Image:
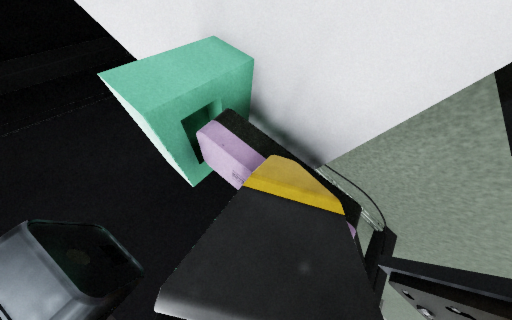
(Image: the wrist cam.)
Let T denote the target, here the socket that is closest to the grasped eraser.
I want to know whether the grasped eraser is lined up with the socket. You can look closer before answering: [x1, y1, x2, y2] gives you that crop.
[150, 50, 290, 190]
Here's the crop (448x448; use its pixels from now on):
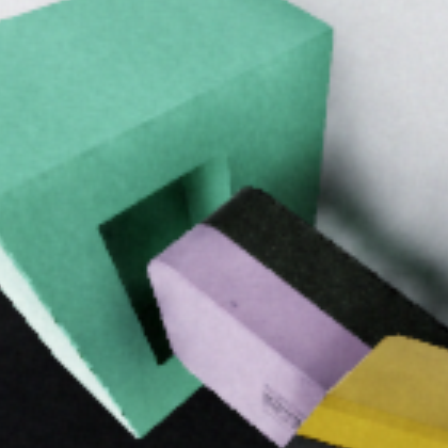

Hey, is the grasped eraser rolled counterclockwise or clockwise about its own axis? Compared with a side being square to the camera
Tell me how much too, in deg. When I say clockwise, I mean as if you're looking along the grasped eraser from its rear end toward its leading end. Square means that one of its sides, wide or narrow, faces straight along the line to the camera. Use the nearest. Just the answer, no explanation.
Clockwise, 24 degrees

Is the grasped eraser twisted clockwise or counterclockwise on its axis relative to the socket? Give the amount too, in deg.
Counterclockwise, 1 degree

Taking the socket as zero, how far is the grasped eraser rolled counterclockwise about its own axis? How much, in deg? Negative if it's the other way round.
1

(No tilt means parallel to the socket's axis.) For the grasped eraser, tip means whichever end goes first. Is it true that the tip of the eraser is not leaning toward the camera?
No

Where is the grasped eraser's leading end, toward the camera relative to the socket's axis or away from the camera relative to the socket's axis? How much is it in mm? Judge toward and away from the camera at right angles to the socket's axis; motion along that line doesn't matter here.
0.0 mm
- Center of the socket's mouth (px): [188, 273]
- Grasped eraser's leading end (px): [199, 274]
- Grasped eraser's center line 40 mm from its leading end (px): [327, 376]
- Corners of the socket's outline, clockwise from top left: [95, 225], [226, 149], [242, 302], [159, 367]
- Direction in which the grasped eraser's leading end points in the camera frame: [-0.78, -0.61, 0.14]
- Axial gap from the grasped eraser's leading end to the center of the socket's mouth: 2.4 mm
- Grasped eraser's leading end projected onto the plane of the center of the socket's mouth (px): [192, 268]
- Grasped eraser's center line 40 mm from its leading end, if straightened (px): [323, 376]
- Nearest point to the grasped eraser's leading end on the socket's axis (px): [194, 279]
